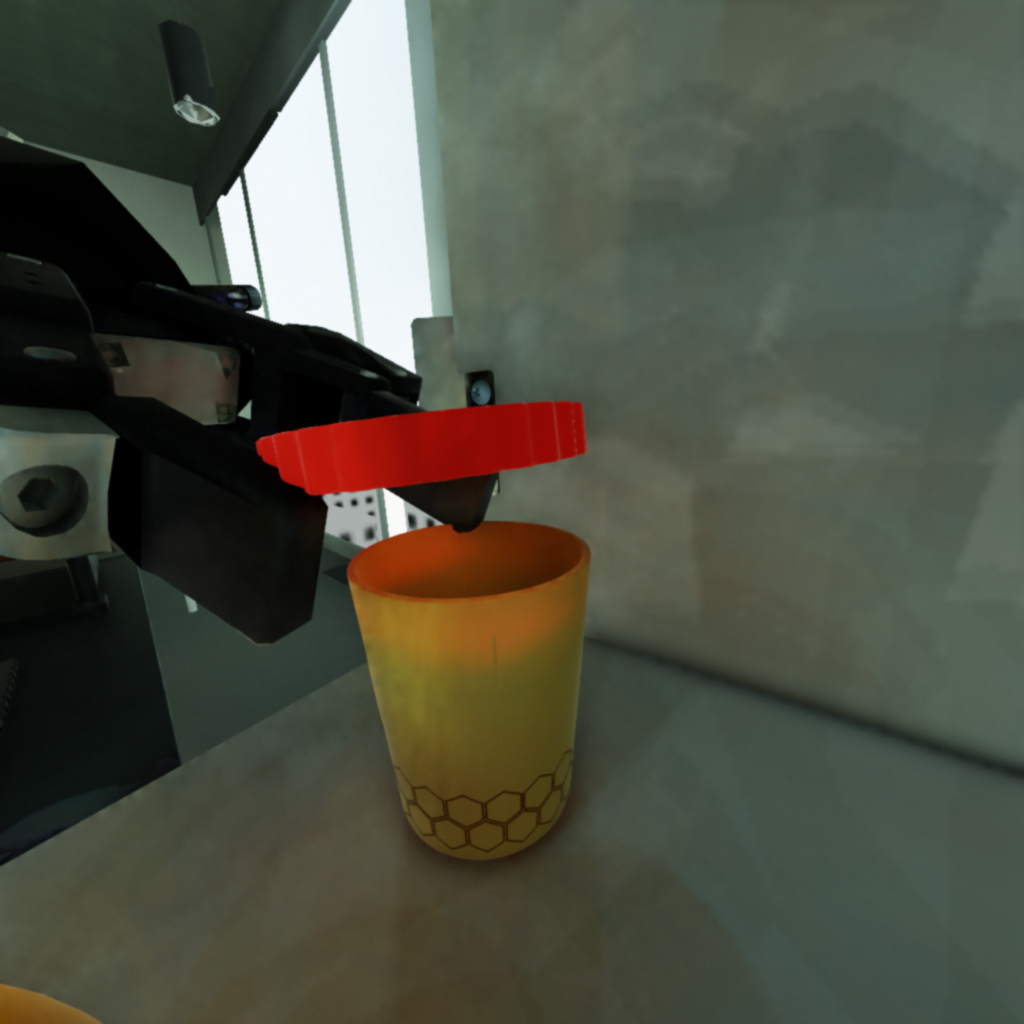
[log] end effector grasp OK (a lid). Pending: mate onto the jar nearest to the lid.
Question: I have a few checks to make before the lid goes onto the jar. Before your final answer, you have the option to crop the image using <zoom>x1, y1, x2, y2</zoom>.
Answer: <zoom>120, 240, 730, 850</zoom>
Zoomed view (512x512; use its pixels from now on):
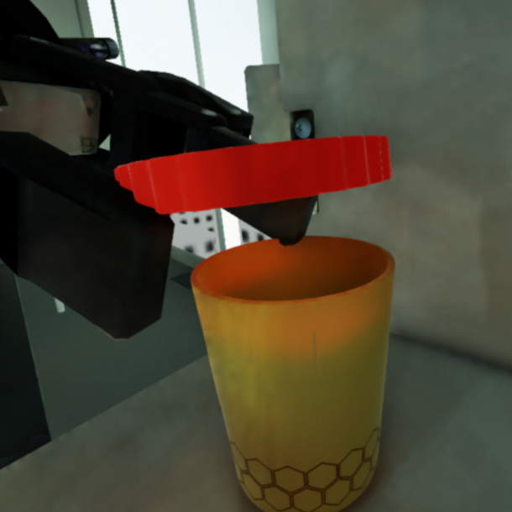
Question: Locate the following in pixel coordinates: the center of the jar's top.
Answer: (295, 260)
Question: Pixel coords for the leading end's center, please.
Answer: (266, 192)
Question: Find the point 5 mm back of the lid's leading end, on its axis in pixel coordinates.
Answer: (262, 167)
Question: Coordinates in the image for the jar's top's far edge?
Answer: (290, 236)
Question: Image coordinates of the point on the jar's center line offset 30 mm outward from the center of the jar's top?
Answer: (285, 123)
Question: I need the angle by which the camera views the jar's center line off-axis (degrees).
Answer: 72 degrees
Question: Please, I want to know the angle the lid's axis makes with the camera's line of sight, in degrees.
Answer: 87 degrees
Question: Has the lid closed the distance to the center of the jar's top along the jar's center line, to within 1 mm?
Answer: No
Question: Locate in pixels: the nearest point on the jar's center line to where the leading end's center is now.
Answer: (290, 188)
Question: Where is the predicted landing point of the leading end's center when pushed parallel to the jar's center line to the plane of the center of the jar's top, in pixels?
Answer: (272, 270)
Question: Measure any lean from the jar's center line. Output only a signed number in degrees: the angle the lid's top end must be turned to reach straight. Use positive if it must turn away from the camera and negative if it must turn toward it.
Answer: -4
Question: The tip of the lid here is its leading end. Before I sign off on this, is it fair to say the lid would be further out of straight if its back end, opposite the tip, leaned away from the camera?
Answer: Yes
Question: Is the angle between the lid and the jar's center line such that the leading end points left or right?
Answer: Right
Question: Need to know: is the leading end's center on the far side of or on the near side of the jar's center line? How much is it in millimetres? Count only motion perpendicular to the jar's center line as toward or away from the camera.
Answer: Near side, 5.4 mm
